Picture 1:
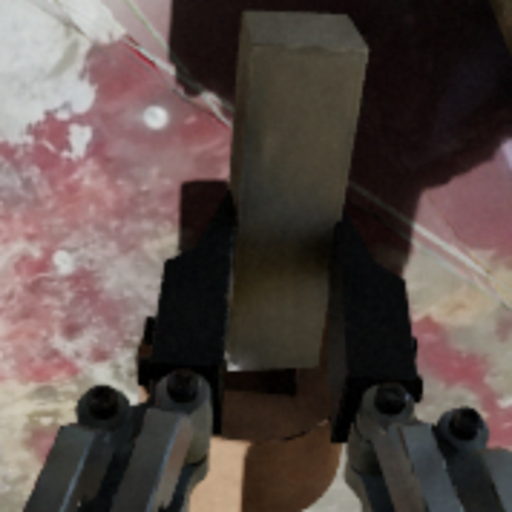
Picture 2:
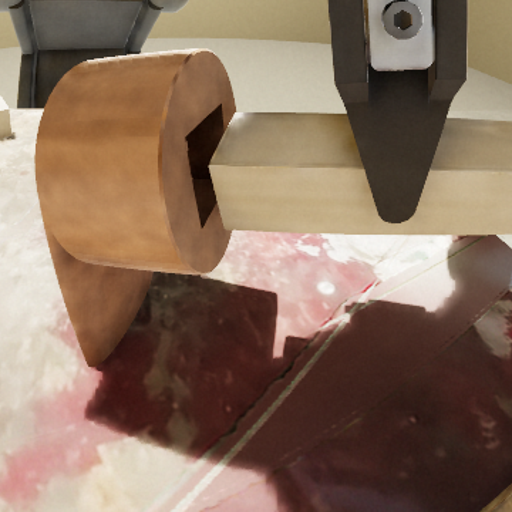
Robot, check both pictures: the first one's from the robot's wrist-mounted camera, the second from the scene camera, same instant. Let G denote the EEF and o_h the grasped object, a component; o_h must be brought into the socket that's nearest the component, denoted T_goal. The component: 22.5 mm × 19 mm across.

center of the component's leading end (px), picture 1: (267, 343)
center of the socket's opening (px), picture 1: (246, 358)
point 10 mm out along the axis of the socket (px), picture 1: (248, 330)
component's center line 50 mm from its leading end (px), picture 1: (286, 173)
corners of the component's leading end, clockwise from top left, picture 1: (220, 320), (304, 317), (317, 367), (227, 371)
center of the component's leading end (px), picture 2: (228, 169)
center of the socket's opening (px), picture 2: (211, 161)
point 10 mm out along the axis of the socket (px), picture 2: (248, 161)
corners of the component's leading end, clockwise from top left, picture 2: (234, 111), (244, 171), (224, 230), (207, 165)
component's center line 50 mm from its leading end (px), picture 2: (437, 174)
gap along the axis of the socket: 6.4 mm
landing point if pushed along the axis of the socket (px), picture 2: (204, 168)
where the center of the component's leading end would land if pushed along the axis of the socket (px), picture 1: (266, 361)
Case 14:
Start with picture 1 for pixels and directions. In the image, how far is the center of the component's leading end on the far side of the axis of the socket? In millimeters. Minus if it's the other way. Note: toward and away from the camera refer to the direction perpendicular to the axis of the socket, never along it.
-0.6
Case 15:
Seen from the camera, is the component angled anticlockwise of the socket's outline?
Yes
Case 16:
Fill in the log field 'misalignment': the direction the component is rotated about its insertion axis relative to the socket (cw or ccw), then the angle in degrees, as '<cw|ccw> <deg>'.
ccw 12
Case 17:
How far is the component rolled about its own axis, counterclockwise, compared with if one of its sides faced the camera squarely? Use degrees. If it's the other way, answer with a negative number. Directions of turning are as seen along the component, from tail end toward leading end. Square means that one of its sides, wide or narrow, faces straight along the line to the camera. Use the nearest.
12
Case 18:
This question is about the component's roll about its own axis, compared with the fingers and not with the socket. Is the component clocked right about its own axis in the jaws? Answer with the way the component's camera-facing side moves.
yes
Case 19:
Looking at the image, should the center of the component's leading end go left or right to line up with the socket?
left
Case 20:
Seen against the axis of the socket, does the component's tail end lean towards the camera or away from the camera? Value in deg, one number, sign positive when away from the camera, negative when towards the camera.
1
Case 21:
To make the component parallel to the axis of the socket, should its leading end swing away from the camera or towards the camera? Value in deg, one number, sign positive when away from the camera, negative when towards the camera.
1
